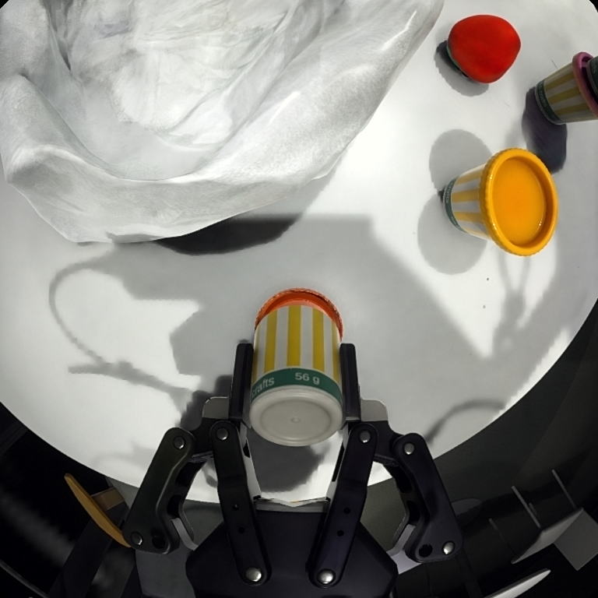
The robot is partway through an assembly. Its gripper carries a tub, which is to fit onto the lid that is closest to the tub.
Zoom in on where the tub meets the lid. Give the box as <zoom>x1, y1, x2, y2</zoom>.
<zoom>200, 250, 390, 440</zoom>
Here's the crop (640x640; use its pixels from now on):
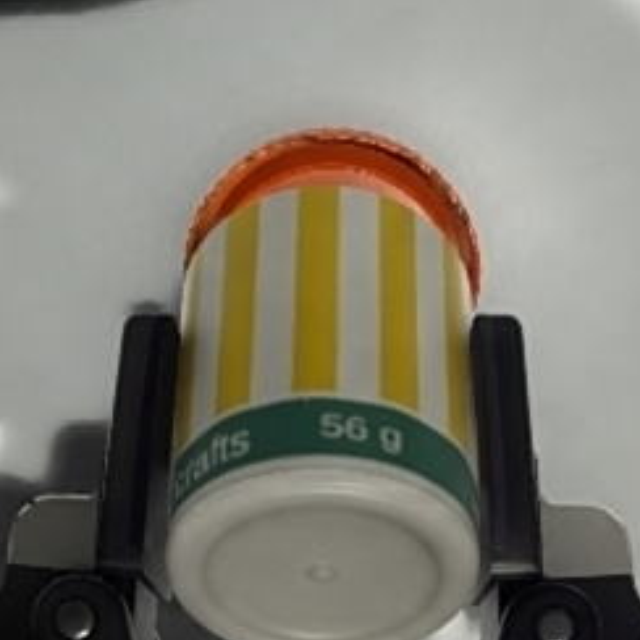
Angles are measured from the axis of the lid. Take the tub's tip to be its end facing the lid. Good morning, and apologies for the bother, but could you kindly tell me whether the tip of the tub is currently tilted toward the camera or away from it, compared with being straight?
Toward
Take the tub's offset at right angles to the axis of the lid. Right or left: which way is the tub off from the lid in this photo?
It's off to the left.
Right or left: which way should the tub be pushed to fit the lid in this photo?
It should be pushed to the right.
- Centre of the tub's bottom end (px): (326, 309)
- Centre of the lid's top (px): (332, 281)
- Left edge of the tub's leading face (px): (183, 305)
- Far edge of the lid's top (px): (329, 390)
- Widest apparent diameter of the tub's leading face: 286 px
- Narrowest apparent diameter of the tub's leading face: 228 px
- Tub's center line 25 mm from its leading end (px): (324, 417)
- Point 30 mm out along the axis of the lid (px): (330, 362)
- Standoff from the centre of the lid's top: 11 mm
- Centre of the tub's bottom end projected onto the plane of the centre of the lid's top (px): (327, 282)
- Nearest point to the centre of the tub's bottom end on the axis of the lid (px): (331, 309)
